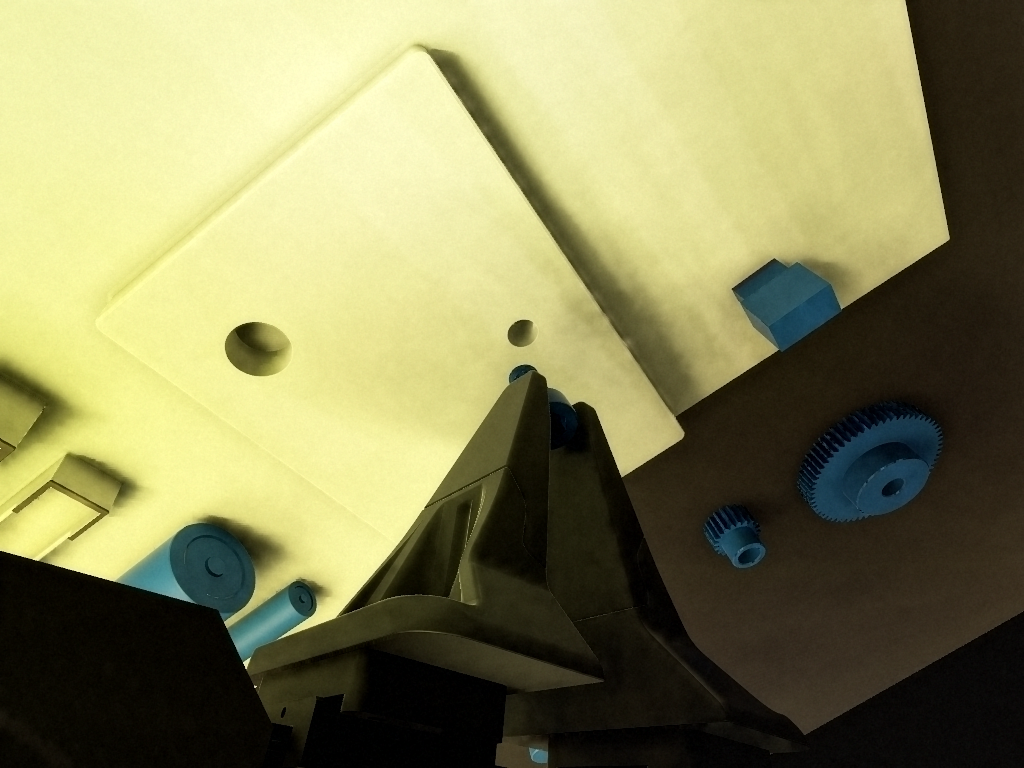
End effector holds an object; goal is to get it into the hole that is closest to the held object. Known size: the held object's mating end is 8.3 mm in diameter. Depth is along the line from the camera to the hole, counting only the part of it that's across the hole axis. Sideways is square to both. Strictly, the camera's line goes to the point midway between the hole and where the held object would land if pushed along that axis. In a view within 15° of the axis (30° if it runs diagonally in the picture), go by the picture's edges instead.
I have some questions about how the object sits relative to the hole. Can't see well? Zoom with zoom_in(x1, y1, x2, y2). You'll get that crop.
zoom_in(460, 300, 570, 410)
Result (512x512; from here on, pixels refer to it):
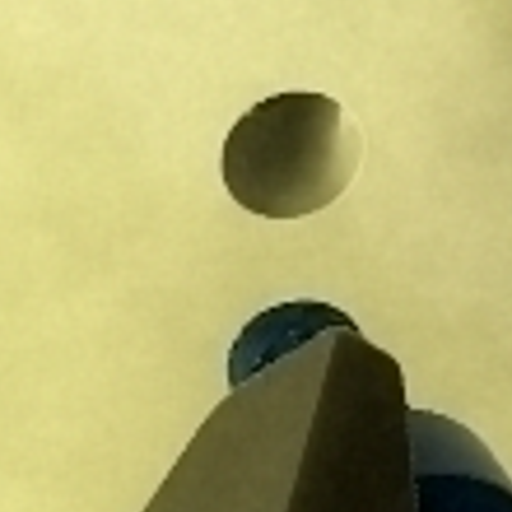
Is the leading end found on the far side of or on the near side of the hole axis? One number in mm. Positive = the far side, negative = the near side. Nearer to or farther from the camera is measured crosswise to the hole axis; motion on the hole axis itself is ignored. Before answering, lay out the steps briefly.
Leading end at (294, 360), hole at (293, 156)
Gap along the axis ≈ 17.7 mm
Pushed straight in, it lands at (232, 210)
Its miss has a component of 24.3 px to the far side
Scale that way ≈ 13.38 px/mm
Offset = 24.3 / 13.38 = 1.8 mm
So: +1.8
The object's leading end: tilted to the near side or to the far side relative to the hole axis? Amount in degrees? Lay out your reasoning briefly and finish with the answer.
Leading end at (294, 360)
10 mm back along its center line: (337, 433)
If it were straight, that would be at (335, 457)
The difference has a component of 19.7 px to the near side
At about 14.27 px/mm, that's 19.7 / 14.27 = 1.4 mm
Its back end leans asin(1.4 / 10) = 8° that way, so its leading end points to the far side
So: Far side, 8°
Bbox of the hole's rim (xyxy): [223, 93, 362, 218]
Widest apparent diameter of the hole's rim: 143 px
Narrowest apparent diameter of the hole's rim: 120 px
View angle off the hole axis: 32°
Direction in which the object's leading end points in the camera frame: [-0.22, -0.41, 0.88]
